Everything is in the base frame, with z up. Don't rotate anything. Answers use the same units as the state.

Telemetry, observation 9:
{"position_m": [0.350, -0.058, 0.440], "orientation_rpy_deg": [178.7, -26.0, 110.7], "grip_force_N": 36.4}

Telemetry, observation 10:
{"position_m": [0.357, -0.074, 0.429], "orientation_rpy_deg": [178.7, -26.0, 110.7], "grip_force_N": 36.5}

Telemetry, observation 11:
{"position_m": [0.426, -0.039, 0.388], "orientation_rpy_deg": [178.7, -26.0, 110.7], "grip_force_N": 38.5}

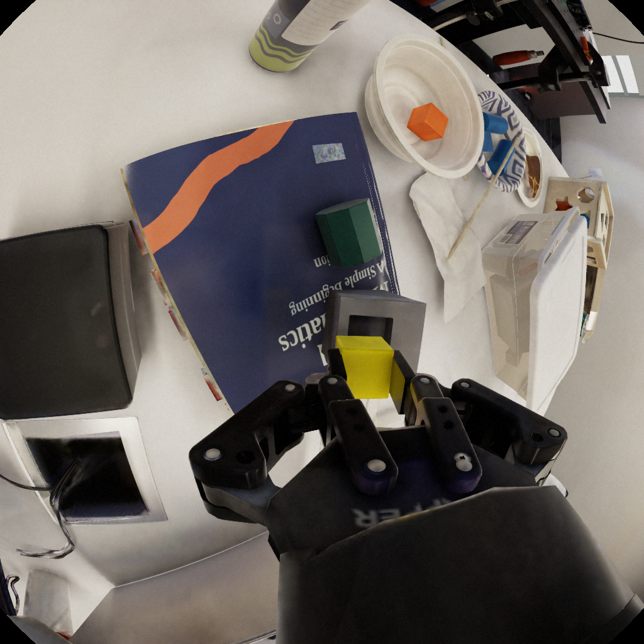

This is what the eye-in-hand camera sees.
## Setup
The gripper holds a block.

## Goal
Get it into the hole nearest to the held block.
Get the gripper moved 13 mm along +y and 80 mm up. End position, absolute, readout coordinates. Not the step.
[0.426, -0.026, 0.468]
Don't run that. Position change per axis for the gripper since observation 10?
[0.069, 0.035, -0.041]
